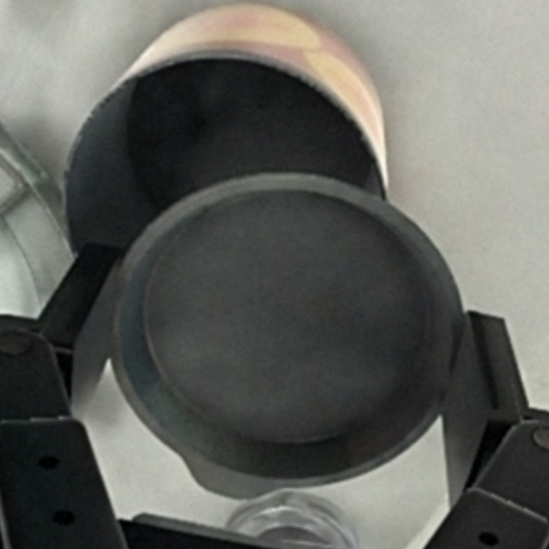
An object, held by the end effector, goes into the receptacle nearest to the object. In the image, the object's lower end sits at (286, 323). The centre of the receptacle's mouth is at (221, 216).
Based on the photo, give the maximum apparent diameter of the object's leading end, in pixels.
297 px
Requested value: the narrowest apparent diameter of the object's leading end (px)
260 px
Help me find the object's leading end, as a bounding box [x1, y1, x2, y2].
[138, 181, 435, 443]
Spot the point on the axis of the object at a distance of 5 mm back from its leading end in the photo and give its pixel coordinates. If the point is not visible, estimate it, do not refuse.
(285, 336)
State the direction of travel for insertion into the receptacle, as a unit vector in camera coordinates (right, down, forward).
[0.08, -0.38, 0.92]
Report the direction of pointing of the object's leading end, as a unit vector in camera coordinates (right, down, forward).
[0.06, -0.38, 0.92]
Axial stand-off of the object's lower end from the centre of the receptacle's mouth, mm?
5.7 mm
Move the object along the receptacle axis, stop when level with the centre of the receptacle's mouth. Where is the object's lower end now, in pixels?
(288, 309)
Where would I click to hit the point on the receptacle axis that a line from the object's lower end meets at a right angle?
(217, 227)
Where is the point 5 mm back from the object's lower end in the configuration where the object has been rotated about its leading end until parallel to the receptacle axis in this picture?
(284, 335)
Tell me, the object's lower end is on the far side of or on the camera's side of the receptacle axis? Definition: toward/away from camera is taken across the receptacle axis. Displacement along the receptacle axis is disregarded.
far side
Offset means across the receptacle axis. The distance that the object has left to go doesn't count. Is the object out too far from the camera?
Yes
